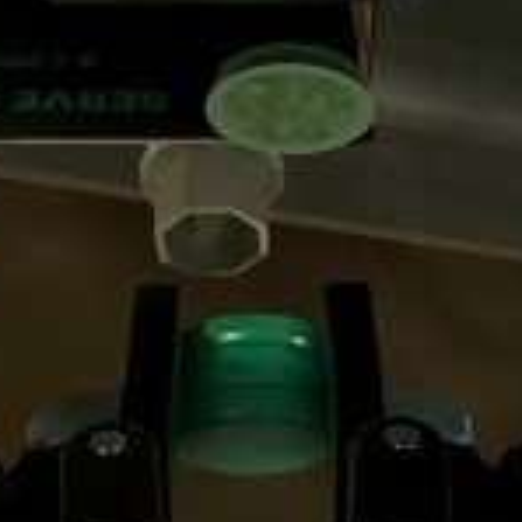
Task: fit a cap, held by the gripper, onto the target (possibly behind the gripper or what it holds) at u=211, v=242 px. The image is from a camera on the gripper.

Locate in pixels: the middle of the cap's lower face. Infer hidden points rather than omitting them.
(252, 348)
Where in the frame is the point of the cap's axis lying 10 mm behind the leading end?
(252, 407)
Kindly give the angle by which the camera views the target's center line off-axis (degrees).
51.8
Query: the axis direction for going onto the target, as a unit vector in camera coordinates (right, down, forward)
[-0.03, -0.77, 0.64]
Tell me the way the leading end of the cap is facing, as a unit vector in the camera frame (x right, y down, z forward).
[-0.02, -0.85, 0.52]
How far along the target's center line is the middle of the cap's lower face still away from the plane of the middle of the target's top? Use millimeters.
24.4 mm
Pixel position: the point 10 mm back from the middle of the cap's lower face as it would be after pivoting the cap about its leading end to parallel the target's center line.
(253, 403)
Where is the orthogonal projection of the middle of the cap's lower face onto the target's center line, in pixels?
(211, 362)
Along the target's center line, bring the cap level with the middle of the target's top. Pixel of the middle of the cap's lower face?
(249, 228)
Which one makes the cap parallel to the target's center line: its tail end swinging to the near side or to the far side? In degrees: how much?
8.2 degrees to the near side
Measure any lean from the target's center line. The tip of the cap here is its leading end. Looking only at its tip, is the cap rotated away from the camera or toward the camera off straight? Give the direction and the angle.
Toward the camera, 8.2°
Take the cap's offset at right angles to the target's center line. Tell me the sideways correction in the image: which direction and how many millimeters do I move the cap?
Left, 6.4 mm
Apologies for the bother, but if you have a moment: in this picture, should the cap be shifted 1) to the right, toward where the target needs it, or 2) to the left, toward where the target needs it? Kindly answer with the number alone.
2
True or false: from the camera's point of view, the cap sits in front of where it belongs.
True
